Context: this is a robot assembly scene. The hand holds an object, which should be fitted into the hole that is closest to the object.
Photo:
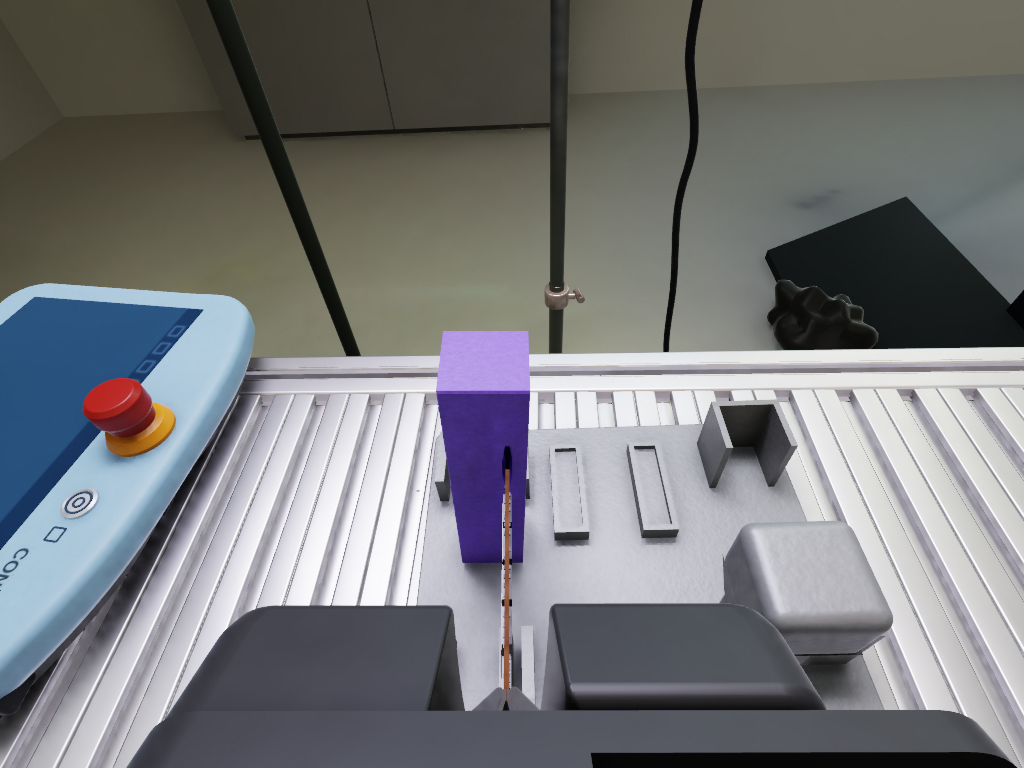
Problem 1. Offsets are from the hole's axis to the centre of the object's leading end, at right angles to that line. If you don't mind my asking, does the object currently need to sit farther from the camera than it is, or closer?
farther
